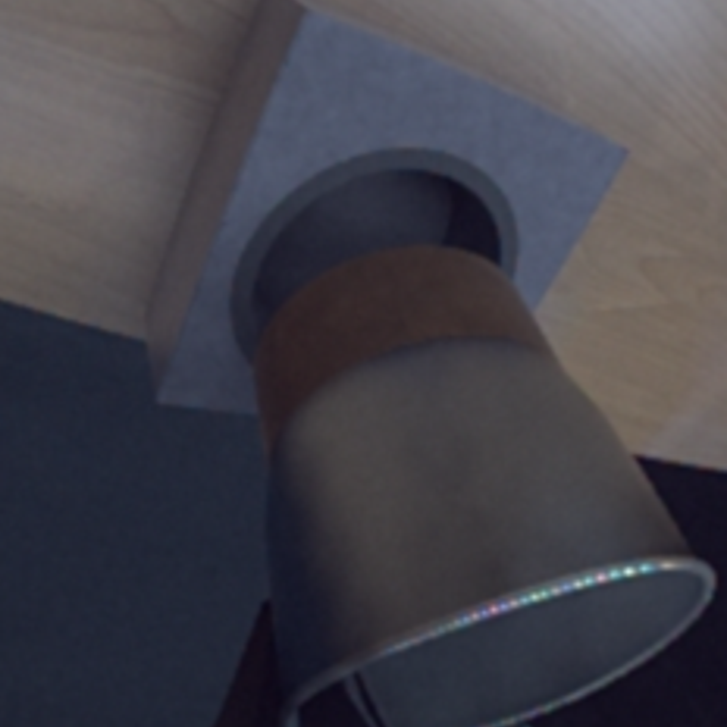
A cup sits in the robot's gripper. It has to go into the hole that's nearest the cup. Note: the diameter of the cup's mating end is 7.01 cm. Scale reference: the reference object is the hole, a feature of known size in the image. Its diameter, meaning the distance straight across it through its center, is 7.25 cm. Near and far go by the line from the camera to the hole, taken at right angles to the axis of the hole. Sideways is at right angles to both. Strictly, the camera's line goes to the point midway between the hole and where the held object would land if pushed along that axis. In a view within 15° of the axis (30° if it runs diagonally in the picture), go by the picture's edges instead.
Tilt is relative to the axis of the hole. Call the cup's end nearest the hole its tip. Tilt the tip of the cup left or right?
Left
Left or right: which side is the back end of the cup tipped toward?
Left
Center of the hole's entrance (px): (383, 290)
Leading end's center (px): (394, 361)
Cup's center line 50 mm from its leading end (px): (455, 535)
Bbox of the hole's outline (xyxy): [252, 168, 501, 390]
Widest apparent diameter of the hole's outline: 267 px
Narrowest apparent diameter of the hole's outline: 201 px
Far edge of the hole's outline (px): (426, 367)
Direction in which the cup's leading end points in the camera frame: [-0.19, -0.60, 0.78]
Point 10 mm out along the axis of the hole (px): (396, 312)
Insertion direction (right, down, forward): [-0.31, -0.55, 0.78]
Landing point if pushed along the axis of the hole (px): (362, 302)
